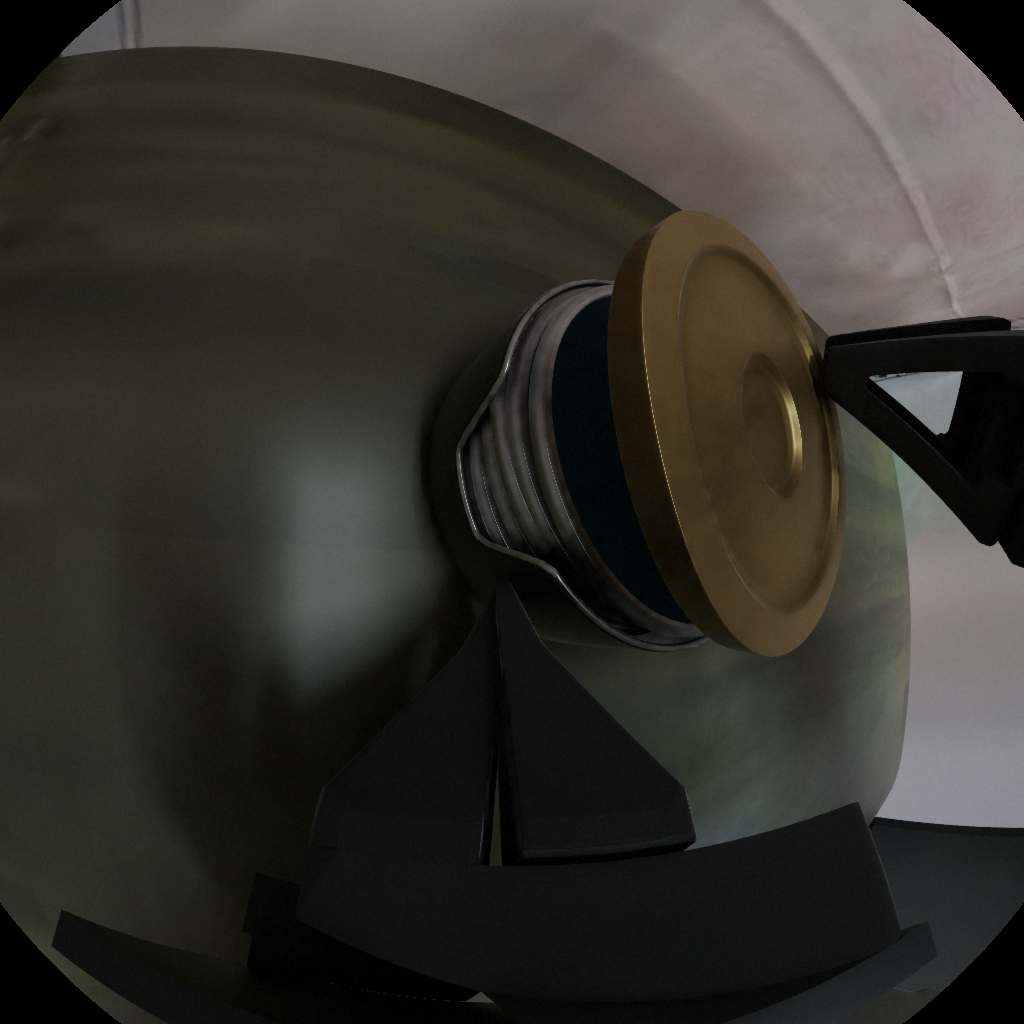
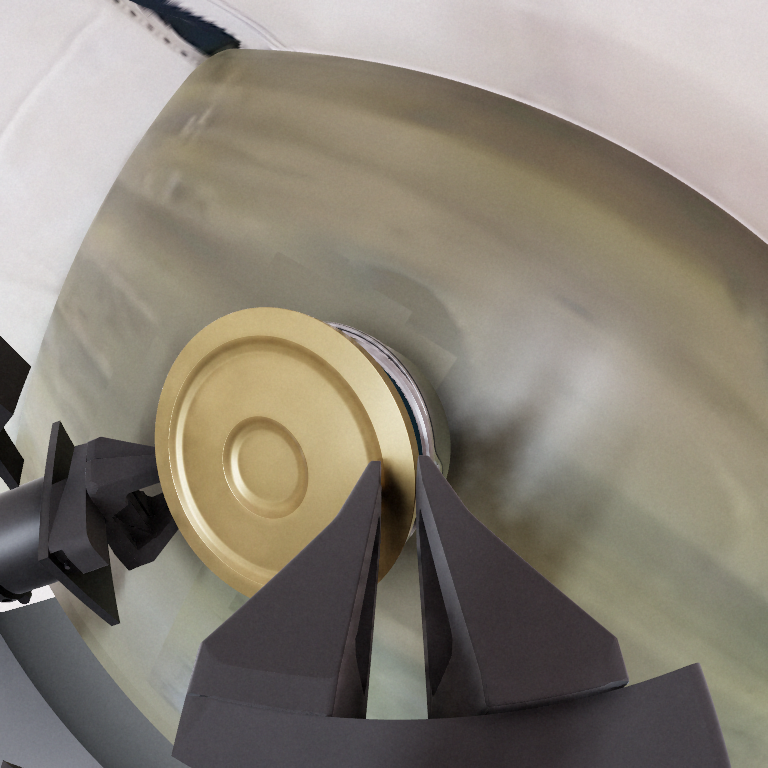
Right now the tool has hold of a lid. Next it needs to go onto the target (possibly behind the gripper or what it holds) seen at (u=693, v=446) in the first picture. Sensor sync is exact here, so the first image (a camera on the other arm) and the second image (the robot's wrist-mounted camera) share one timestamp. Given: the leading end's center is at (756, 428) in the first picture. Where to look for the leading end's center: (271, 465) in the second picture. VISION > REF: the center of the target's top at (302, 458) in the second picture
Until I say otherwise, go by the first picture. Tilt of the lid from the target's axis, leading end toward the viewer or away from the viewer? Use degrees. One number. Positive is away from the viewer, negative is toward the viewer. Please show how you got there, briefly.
If it were straight, the lid would be seen about 65° from end-on
It's seen about 65° from end-on
Its rear end leans 65 - 65 = 0°
Answer: 0
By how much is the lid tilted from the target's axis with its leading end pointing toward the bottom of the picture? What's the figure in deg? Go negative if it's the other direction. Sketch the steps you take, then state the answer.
Leading end at (756, 428)
10 mm back along its center line: (790, 421)
If it were straight, that would be at (789, 416)
The difference has a component of 4.8 px toward the bottom of the picture
At about 4.13 px/mm, that's 4.8 / 4.13 = 1.2 mm
Its rear end leans asin(1.2 / 10) = 7° that way, so its leading end points toward the top of the picture
Answer: -7
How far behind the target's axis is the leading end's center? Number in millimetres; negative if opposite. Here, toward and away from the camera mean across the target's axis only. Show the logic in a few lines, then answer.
The first picture: leading end at (756, 428), target at (693, 446)
The second picture: leading end at (271, 465), target at (302, 458)
Let g be the gap along the axis, d the offset away from the first picture's camera, and s the offset downward in the first picture
s ≈ 0.8 mm
In the first picture it looks 17.5 mm out along the axis: 0.83 g + 0.55 d = 17.5
In the second picture it looks 11.8 mm out along the axis: 0.49 g - 0.78 d + 0.39 s = 11.8
Solving: g = 21.8 mm, d = -1.0 mm
Answer: -1.0
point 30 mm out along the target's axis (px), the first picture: (783, 415)
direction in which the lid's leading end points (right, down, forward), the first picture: [-0.53, 0.06, 0.84]
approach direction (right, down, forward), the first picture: [-0.49, 0.17, 0.85]
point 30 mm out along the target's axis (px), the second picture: (261, 466)
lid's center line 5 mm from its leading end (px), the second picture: (263, 468)
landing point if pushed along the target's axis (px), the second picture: (300, 459)
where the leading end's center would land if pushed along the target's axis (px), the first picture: (692, 449)
